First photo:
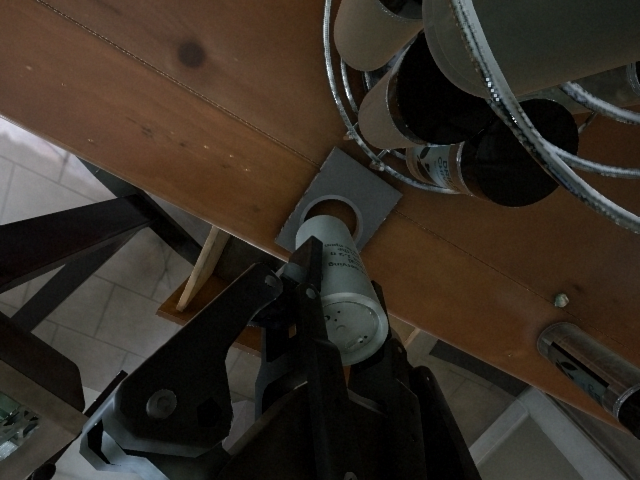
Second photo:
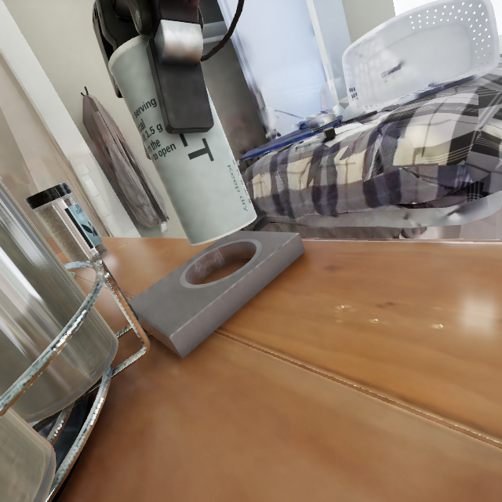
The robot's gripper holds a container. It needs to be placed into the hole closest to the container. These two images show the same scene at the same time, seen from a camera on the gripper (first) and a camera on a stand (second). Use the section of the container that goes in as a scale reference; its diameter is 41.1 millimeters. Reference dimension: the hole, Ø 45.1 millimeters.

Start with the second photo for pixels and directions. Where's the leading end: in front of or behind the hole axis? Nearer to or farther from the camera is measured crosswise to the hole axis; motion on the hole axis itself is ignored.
Behind
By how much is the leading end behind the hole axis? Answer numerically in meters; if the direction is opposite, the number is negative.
0.002
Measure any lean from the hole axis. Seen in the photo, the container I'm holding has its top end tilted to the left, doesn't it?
No
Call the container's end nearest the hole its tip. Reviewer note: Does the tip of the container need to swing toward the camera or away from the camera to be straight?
The tip needs to swing 9° away from the camera.
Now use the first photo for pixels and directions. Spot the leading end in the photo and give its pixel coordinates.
(323, 239)
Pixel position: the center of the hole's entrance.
(331, 226)
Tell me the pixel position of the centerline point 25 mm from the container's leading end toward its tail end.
(326, 256)
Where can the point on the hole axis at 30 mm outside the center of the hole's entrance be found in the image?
(334, 238)
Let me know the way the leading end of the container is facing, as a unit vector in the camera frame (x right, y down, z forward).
[-0.08, -0.44, 0.89]
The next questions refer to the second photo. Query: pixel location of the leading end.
(224, 231)
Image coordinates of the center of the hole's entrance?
(220, 261)
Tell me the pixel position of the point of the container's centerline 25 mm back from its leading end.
(206, 189)
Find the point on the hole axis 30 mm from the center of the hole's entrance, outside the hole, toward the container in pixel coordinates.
(197, 215)
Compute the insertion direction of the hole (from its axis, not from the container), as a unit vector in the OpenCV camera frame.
[0.37, 0.85, 0.38]
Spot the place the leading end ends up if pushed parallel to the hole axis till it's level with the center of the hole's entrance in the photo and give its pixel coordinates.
(234, 253)
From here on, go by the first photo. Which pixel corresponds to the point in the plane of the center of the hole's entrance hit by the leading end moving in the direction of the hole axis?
(322, 234)
